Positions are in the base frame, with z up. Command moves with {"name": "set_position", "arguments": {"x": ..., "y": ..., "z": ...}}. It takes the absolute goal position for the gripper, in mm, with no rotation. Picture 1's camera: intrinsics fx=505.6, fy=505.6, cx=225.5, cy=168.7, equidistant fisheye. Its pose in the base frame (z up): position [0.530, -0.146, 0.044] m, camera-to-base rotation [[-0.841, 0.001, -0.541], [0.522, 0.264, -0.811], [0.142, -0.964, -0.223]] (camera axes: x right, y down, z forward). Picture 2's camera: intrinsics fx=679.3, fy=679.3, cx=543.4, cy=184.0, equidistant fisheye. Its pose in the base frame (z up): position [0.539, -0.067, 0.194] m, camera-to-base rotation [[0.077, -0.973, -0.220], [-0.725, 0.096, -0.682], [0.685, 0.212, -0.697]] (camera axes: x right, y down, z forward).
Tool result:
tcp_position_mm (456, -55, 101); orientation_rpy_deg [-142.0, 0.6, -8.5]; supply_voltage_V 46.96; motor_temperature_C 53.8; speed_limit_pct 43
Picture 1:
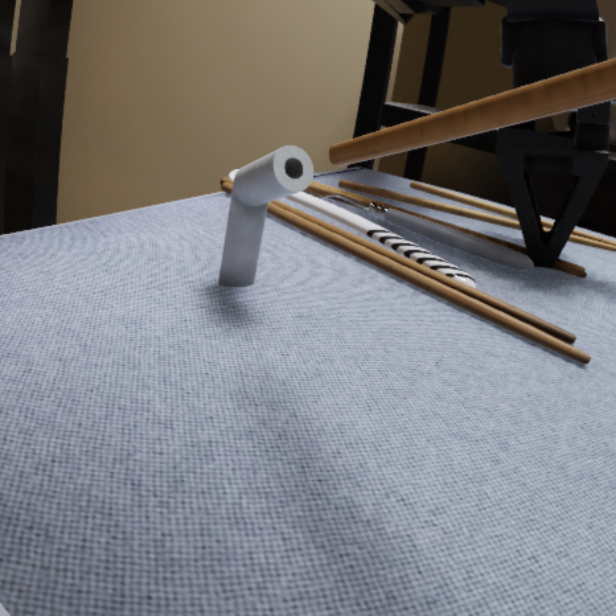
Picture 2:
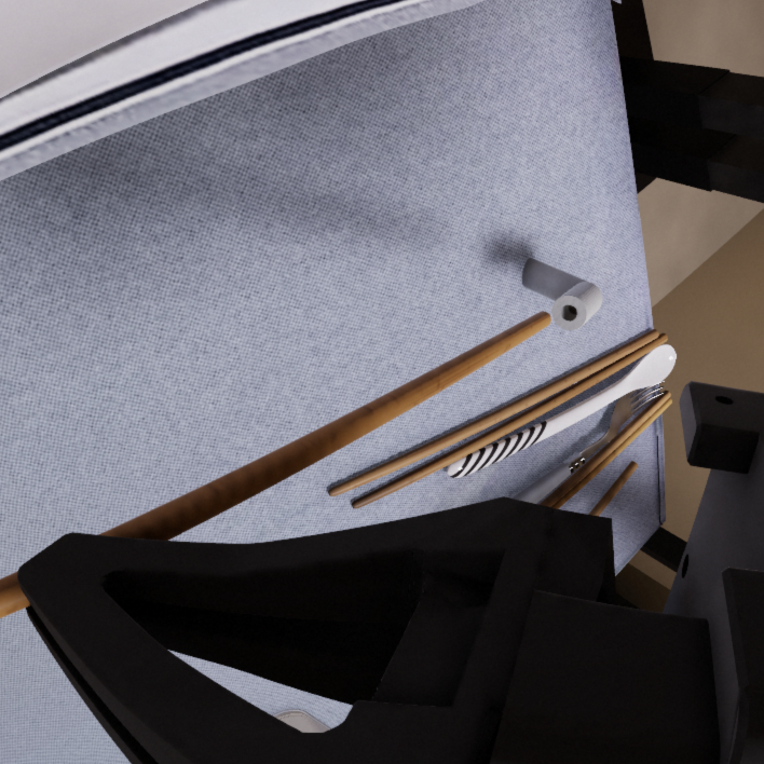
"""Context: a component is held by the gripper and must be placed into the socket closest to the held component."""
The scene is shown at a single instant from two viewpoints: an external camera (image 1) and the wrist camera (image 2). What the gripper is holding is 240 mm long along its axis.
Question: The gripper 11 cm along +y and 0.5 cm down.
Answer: {"name": "set_position", "arguments": {"x": 456, "y": 55, "z": 96}}
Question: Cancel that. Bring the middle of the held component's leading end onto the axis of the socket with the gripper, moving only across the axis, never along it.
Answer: {"name": "set_position", "arguments": {"x": 452, "y": -56, "z": 104}}
